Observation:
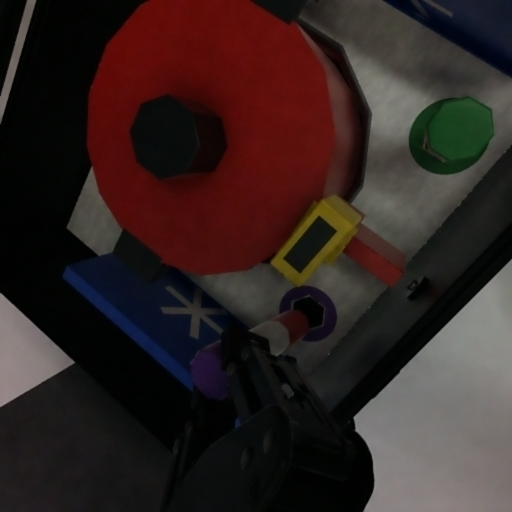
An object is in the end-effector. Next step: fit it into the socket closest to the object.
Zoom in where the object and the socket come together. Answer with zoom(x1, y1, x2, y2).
zoom(260, 280, 370, 390)
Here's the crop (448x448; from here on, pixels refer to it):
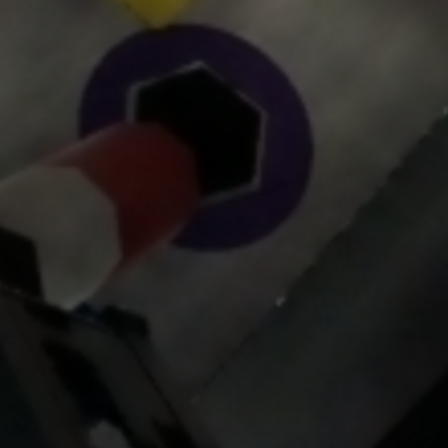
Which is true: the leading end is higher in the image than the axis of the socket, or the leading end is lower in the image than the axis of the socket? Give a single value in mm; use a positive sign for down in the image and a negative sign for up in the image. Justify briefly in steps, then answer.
Leading end at [172, 163], socket at [192, 139]
Gap along the axis ≈ 2.1 mm
Pushed straight in, it lands at [176, 158]
Its miss has a component of 20.9 px down in the image
Scale that way ≈ 6.82 px/mm
Offset = 20.9 / 6.82 = 3.1 mm
Answer: 3.1
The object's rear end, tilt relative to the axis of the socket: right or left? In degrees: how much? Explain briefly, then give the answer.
Leading end at [172, 163]
30 mm back along its center line: [68, 225]
If it were straight, that would be at [106, 254]
The difference has a component of 40.0 px left
At about 8.02 px/mm, that's 40.0 / 8.02 = 5.0 mm
Its rear end leans asin(5.0 / 30) = 10° that way, so its leading end points right
Answer: left, 10 degrees
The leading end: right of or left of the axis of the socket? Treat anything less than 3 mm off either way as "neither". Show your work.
Leading end at [172, 163], socket at [192, 139]
Gap along the axis ≈ 2.1 mm
Pushed straight in, it lands at [176, 158]
Its miss has a component of 15.3 px left
Scale that way ≈ 7.17 px/mm
Offset = 15.3 / 7.17 = 2.1 mm
Answer: neither
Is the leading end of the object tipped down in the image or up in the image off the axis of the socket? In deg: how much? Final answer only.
down, 5 degrees
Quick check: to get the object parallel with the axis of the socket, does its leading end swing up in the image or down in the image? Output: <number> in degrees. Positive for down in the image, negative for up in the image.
-5
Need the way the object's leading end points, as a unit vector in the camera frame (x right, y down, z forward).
[0.52, -0.11, 0.85]
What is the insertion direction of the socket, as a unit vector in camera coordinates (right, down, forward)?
[0.37, -0.22, 0.90]
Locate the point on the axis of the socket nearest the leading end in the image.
[188, 144]
